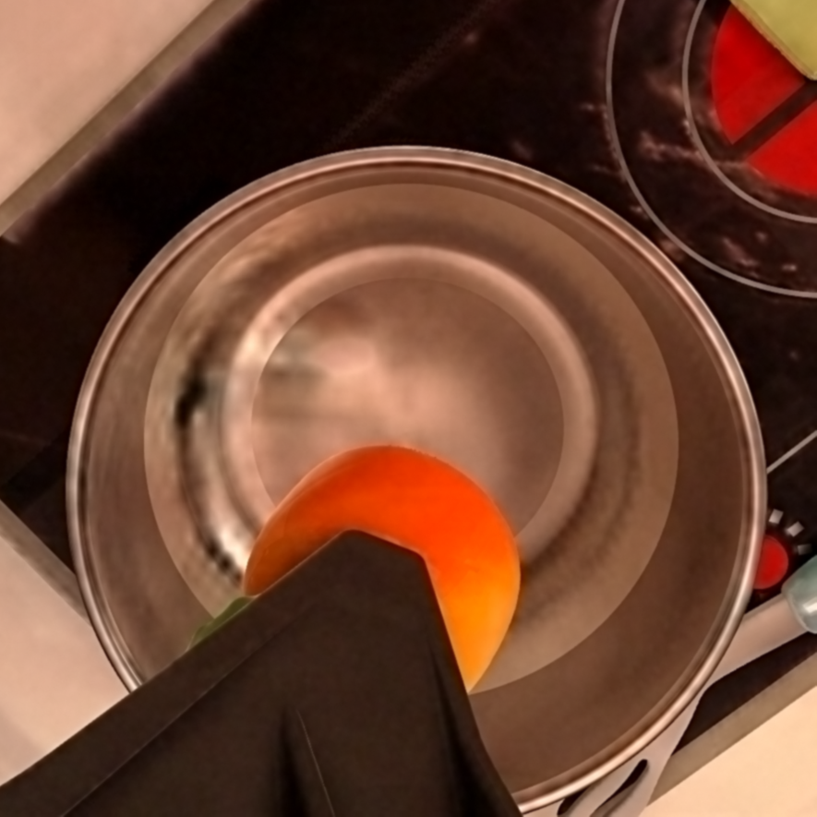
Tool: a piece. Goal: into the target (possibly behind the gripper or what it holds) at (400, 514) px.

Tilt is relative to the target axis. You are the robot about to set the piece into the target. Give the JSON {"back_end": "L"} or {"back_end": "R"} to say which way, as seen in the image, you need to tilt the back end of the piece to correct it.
{"back_end": "R"}
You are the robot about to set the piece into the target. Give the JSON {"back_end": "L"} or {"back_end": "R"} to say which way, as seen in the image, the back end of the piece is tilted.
{"back_end": "L"}
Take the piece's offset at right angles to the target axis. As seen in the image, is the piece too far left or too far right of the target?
Too far right
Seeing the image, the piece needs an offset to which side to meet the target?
The left
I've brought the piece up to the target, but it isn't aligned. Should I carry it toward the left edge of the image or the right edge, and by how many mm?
The left edge, 0.7 mm
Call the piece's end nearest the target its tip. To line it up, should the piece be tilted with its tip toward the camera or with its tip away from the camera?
Tilt it 8.5° with its tip away from the camera.
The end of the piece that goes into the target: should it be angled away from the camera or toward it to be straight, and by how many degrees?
Away from the camera, 8.5°
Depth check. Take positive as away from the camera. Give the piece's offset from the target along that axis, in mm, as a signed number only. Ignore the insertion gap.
+0.8
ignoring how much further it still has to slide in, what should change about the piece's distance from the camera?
make it closer
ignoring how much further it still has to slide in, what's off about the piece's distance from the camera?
it's too far
